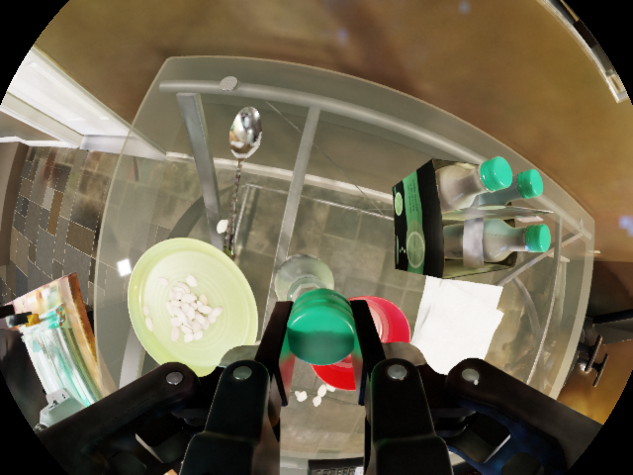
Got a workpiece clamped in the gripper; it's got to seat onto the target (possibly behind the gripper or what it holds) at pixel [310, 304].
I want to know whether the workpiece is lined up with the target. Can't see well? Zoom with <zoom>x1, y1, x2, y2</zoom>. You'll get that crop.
<zoom>280, 240, 400, 360</zoom>
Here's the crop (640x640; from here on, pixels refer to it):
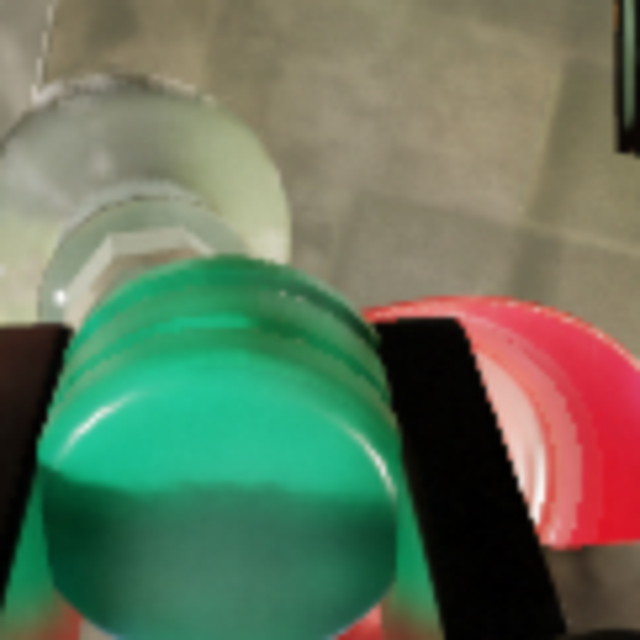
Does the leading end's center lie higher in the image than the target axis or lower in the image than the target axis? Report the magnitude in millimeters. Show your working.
Leading end at (226, 407), target at (164, 342)
Gap along the axis ≈ 32.7 mm
Pushed straight on, it lands at (186, 312)
Its miss has a component of 29.6 px up in the image
Scale that way ≈ 9.63 px/mm
Offset = 29.6 / 9.63 = 3.1 mm
Final answer: higher, 3.1 mm
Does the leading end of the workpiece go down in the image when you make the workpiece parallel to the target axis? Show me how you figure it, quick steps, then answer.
Leading end at (226, 407)
10 mm back along its center line: (223, 478)
If it were straight, that would be at (244, 449)
The difference has a component of 29.9 px down in the image
At about 13.68 px/mm, that's 29.9 / 13.68 = 2.2 mm
Its rear end leans asin(2.2 / 10) = 13° that way, so its leading end points up in the image
Final answer: yes
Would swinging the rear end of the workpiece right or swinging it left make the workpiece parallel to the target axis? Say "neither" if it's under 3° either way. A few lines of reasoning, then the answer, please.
Leading end at (226, 407)
10 mm back along its center line: (223, 478)
If it were straight, that would be at (244, 449)
The difference has a component of 20.7 px left
At about 14.77 px/mm, that's 20.7 / 14.77 = 1.4 mm
Its rear end leans asin(1.4 / 10) = 8° that way, so its leading end points right
Final answer: right
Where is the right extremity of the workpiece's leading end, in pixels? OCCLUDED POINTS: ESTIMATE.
(397, 410)
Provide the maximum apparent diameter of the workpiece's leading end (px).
340 px
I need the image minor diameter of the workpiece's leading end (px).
290 px
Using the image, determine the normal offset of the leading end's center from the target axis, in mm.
3.8 mm
